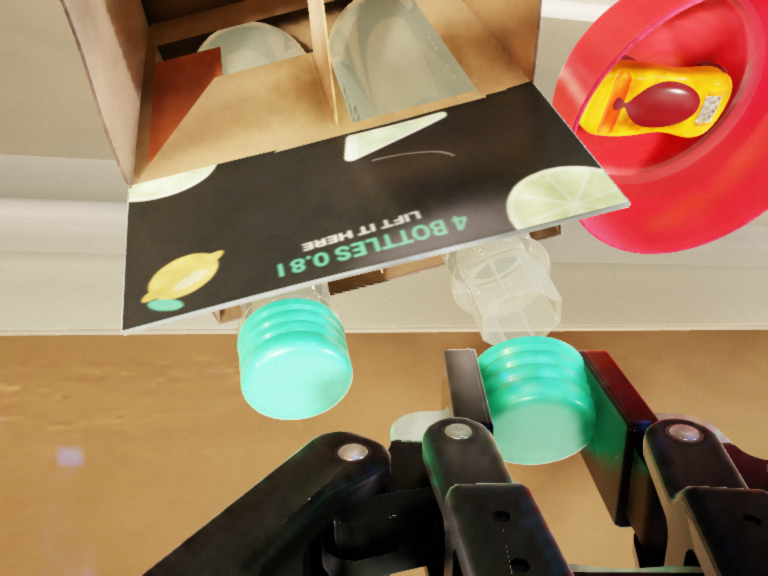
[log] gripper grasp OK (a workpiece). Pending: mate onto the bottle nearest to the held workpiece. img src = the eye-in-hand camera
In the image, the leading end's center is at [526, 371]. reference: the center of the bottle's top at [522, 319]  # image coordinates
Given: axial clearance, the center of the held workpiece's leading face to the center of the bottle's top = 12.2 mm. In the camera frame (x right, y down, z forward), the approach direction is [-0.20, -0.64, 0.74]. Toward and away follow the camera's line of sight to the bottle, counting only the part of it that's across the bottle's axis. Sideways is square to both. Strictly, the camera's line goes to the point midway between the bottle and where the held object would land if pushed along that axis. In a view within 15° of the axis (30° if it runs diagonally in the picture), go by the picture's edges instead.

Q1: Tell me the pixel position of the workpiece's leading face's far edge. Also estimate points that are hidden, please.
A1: [541, 403]
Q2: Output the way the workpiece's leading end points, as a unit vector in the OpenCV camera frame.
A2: [0.01, -0.70, 0.72]
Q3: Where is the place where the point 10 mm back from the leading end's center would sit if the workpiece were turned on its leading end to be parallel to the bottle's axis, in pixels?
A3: [542, 405]
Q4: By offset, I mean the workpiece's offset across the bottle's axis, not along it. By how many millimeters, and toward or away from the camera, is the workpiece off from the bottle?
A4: 3 mm away from the camera.
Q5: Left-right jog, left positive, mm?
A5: -4 mm
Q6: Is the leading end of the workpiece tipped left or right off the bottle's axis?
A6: right
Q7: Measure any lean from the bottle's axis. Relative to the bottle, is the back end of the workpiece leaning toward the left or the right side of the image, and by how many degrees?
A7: Toward the left side, 12 degrees
